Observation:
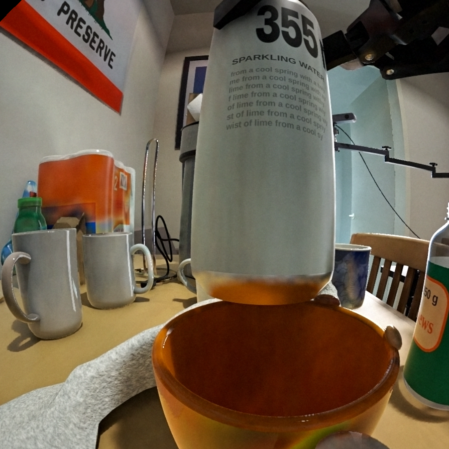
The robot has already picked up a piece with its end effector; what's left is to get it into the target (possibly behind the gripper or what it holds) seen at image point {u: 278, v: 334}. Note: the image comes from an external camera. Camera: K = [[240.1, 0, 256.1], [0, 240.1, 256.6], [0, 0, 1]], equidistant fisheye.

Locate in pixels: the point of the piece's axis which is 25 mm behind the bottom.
(263, 232)
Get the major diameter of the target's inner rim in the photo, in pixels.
227
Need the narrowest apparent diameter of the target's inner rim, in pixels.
117
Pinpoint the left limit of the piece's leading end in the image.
(206, 289)
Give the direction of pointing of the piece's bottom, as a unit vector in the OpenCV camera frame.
[-0.03, 1.00, 0.06]
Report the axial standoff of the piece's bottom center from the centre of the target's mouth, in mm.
9.2
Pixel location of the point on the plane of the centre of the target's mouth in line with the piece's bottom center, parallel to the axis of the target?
(260, 312)
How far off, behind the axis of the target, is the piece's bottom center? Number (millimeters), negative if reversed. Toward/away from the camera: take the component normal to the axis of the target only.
19.1
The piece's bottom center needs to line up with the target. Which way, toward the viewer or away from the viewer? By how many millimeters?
19.1 mm toward
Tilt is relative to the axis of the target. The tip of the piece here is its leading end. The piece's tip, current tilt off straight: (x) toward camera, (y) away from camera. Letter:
x
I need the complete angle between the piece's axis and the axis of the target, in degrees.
6
